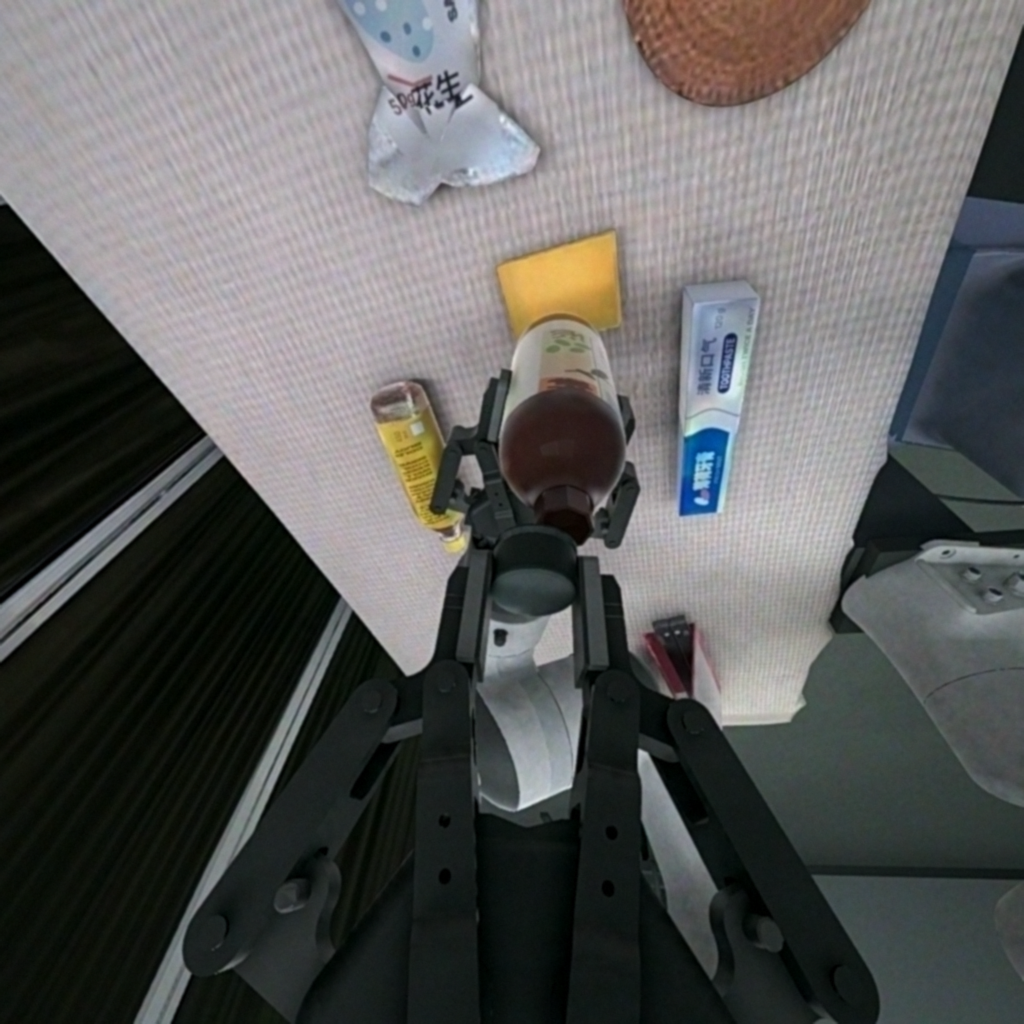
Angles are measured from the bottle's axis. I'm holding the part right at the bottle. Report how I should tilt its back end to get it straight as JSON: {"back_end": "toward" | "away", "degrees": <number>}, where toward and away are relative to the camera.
{"back_end": "toward", "degrees": 5}
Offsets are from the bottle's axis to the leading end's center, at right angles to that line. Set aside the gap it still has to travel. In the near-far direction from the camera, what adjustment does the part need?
Move it farther from the camera.
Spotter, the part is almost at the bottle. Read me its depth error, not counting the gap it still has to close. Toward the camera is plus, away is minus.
+6.7 mm
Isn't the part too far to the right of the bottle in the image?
No
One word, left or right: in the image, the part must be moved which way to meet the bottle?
right
